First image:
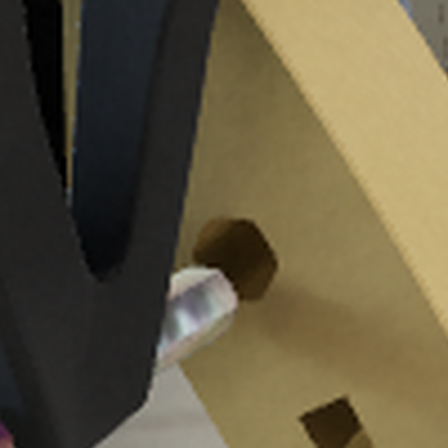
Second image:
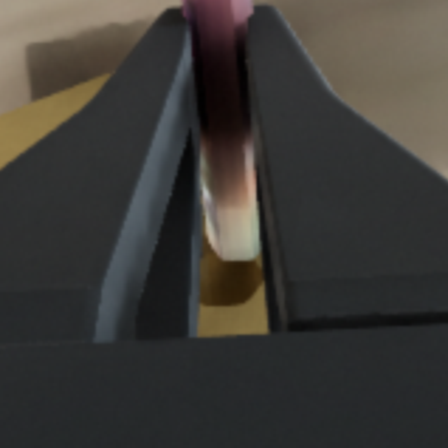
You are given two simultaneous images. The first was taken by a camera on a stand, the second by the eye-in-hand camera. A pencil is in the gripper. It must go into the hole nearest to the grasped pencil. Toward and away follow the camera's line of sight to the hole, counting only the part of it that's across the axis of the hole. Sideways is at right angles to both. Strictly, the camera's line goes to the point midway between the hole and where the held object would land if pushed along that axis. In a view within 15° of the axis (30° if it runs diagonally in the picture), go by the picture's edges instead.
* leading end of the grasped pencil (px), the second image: (238,240)
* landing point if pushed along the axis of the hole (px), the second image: (240,258)
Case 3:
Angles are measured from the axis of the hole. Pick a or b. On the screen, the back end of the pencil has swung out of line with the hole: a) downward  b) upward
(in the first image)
b
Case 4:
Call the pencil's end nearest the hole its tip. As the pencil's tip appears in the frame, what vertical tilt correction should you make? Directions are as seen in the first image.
Tip tilted up
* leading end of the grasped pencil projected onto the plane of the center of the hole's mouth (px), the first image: (221,289)
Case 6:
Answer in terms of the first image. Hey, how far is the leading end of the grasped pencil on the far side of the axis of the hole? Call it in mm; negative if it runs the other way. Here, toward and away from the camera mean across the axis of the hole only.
3.5
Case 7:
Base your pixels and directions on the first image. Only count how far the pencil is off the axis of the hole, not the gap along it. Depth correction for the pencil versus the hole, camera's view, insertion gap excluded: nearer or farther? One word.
nearer
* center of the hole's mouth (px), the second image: (225,278)
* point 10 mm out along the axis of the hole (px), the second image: (219,218)
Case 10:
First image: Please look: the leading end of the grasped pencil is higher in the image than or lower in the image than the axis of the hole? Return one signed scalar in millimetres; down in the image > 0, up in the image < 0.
1.5
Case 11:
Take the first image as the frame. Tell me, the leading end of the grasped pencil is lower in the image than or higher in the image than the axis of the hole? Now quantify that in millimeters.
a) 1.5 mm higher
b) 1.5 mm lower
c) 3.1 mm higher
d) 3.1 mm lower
b
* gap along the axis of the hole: 3.0 mm
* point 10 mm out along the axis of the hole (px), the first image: (188,296)
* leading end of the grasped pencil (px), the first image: (208,300)
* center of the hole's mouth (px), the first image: (234,259)
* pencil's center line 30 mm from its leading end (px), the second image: (223,70)
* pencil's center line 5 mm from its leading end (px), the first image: (184,313)
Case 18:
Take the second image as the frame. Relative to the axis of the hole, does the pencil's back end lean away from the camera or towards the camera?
towards
